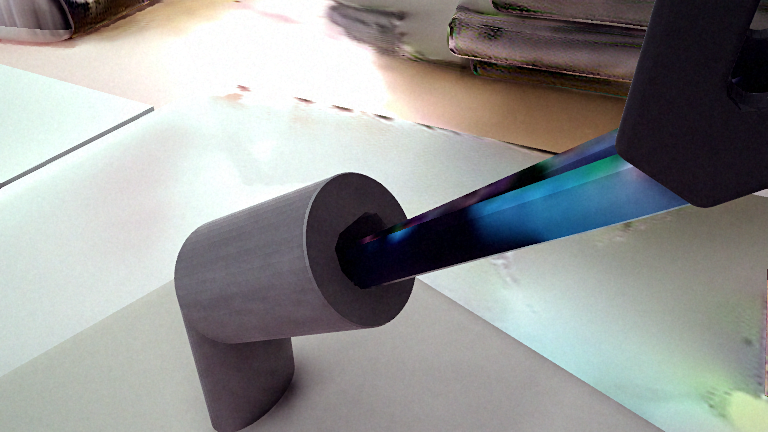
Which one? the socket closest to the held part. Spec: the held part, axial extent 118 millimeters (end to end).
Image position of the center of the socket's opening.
(366, 248)

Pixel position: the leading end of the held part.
(363, 265)

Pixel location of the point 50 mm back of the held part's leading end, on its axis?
(543, 200)

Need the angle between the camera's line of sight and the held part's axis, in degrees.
44°

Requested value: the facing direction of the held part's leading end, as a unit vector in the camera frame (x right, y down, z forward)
[-0.67, 0.29, 0.68]

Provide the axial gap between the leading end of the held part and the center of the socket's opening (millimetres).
1.8 mm

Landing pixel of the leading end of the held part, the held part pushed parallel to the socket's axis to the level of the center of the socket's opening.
(357, 266)

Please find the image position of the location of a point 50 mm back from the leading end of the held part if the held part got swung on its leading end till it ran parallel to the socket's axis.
(555, 224)

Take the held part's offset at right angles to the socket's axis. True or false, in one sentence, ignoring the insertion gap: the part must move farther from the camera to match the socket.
True, it must move farther from the camera.

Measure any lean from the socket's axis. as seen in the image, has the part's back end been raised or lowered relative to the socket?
it's been raised.

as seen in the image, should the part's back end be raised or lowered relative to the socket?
it should be lowered.
